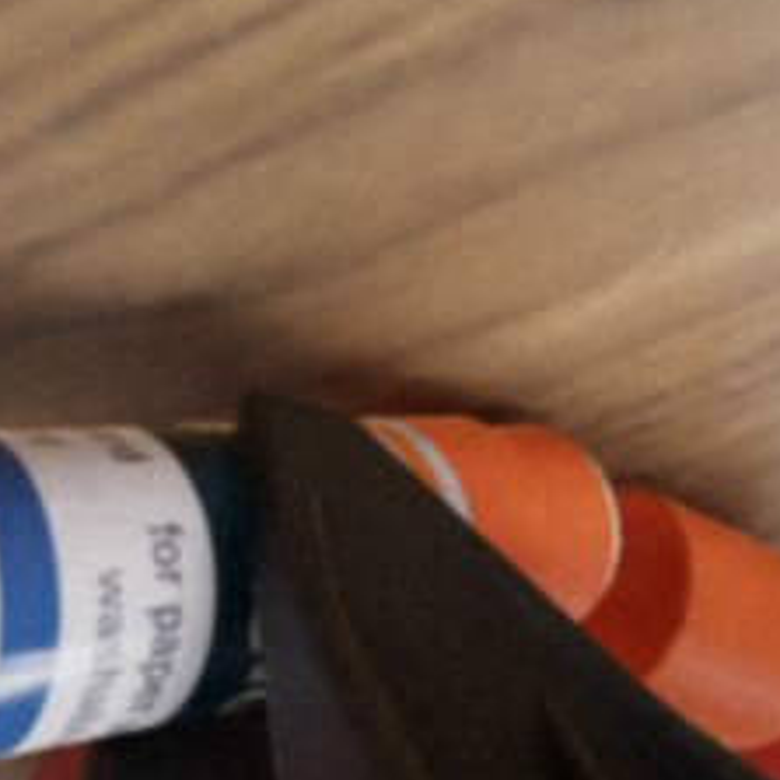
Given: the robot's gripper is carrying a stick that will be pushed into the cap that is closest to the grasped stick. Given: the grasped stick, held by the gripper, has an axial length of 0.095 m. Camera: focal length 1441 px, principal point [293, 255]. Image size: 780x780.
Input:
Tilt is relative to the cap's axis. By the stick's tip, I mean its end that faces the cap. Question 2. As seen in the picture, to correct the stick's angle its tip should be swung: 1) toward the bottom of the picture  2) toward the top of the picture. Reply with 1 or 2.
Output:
1
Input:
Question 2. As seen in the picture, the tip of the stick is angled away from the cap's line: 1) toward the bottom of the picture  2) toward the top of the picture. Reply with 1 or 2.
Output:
2
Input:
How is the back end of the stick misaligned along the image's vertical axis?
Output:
Tilted down
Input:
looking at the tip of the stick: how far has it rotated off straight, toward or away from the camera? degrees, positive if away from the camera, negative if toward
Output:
+13°
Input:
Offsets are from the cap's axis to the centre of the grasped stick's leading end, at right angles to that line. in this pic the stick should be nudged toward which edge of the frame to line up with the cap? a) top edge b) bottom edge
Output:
b
